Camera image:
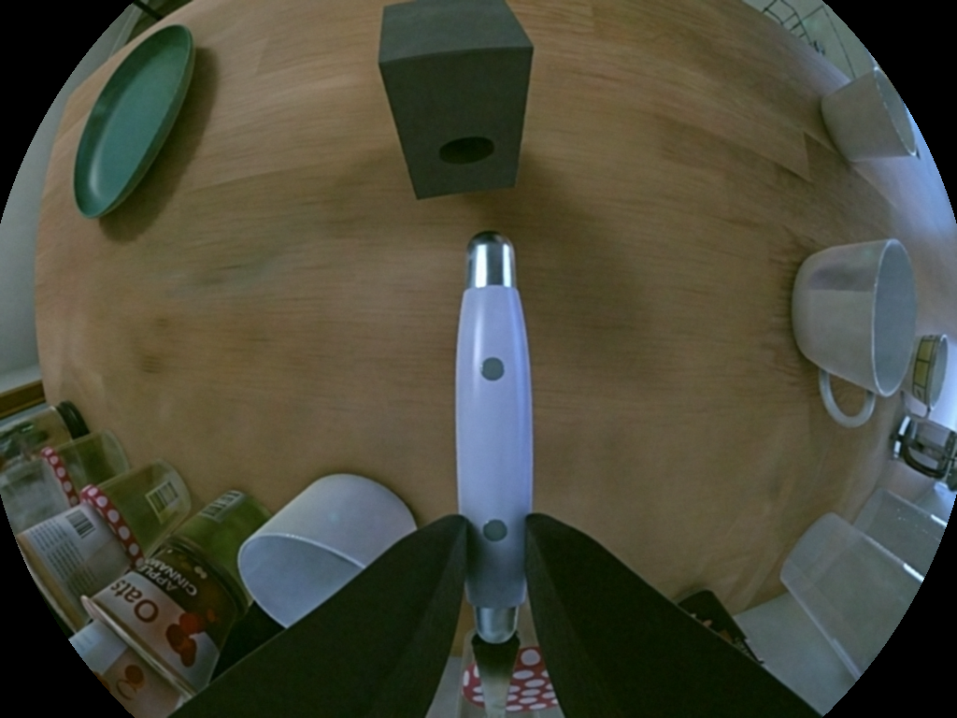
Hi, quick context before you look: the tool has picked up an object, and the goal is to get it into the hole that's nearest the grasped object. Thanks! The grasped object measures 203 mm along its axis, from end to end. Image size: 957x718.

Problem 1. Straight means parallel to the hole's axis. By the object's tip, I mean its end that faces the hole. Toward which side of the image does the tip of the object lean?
Right
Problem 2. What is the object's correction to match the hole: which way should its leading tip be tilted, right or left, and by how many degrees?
Left, 7.3 degrees
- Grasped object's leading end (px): (489, 232)
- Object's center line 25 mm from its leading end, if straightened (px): (505, 321)
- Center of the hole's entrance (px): (466, 151)
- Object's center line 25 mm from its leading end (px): (491, 321)
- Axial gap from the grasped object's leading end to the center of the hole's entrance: 34.2 mm
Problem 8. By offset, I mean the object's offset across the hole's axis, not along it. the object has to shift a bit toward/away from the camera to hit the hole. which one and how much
away, 2.7 mm
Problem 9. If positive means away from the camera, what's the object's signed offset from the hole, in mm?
-2.7 mm
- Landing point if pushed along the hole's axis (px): (471, 144)
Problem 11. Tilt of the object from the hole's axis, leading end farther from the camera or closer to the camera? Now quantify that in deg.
3.5° farther
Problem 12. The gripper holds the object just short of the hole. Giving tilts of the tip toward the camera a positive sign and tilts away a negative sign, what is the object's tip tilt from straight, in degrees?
-3.5°
